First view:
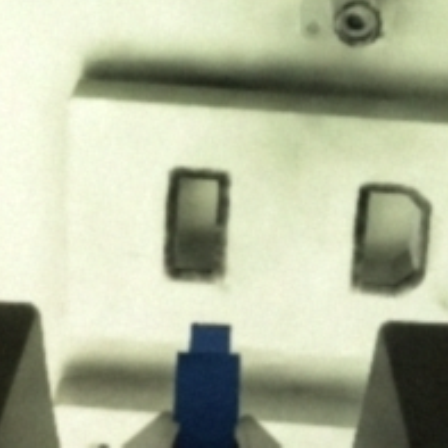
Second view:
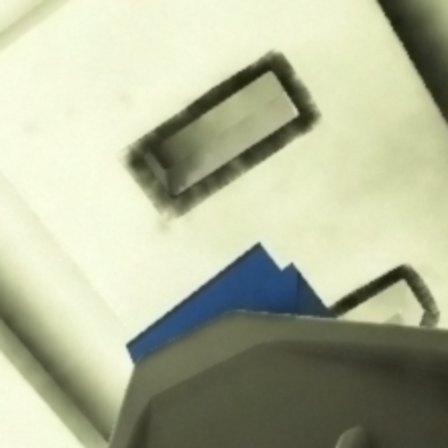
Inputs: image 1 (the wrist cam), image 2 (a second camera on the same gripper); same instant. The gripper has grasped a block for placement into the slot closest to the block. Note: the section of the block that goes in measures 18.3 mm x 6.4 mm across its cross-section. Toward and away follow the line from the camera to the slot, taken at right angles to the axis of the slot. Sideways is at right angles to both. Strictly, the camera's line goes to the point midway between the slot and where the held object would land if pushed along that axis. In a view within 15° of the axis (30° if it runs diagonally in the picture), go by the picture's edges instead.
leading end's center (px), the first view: [210, 377]
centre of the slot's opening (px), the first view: [196, 225]
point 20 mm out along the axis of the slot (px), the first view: [189, 288]
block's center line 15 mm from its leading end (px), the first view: [206, 435]
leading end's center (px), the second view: [207, 313]
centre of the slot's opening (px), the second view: [220, 136]
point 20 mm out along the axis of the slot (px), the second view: [246, 200]
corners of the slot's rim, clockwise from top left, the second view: [140, 156], [271, 68], [301, 116], [172, 201]
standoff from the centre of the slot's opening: 30 mm
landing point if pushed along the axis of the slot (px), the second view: [177, 204]
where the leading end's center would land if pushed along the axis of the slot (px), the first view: [217, 272]
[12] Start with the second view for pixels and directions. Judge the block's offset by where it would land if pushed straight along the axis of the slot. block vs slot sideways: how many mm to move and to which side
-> 8 mm, right
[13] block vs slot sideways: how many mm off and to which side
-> 8 mm, left
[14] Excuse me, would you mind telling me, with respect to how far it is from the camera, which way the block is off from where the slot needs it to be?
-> Too far from the camera
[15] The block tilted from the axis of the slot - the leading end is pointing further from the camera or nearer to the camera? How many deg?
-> further, 1.9°
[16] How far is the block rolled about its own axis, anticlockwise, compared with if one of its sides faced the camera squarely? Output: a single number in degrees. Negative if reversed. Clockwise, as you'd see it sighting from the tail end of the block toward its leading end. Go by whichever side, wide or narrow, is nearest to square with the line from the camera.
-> +8.9
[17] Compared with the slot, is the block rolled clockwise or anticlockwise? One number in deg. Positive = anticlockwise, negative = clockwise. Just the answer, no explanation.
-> +2.7
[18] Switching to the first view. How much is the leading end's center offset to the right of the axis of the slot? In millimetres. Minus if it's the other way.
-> +5
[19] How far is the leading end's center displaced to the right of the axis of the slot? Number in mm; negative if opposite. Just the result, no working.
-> +5
